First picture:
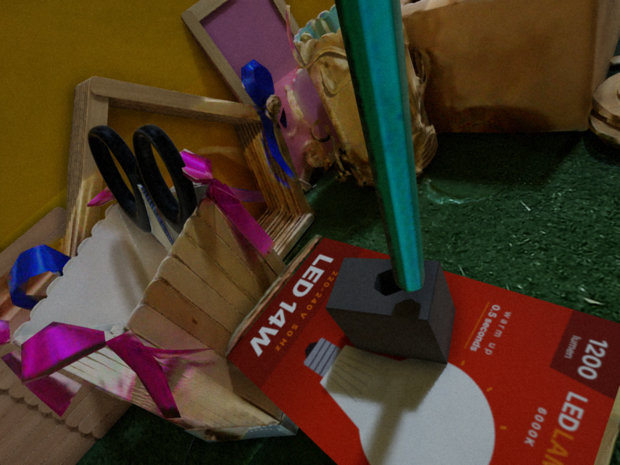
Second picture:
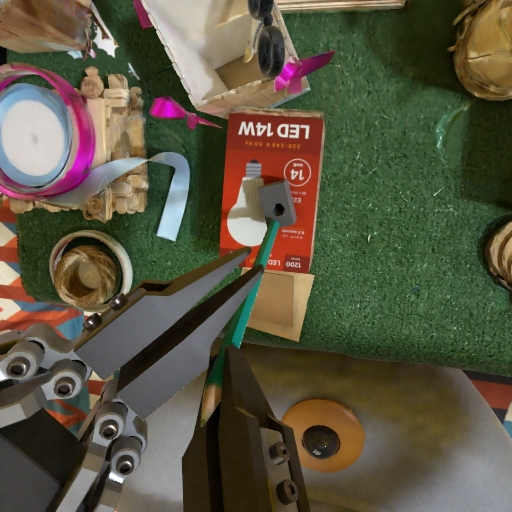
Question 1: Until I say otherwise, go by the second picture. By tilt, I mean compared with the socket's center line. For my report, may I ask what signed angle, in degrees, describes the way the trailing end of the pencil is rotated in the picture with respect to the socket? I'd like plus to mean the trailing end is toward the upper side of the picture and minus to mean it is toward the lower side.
-10°
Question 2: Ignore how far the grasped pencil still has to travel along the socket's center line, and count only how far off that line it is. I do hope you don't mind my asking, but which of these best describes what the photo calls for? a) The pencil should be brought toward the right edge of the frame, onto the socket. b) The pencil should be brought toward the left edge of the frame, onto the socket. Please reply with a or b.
a
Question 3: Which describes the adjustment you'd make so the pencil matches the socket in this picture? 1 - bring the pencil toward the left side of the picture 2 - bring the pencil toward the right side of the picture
2
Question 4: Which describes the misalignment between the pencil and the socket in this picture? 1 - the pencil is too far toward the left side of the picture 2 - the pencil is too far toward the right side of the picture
1
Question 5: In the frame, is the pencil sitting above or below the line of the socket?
Below
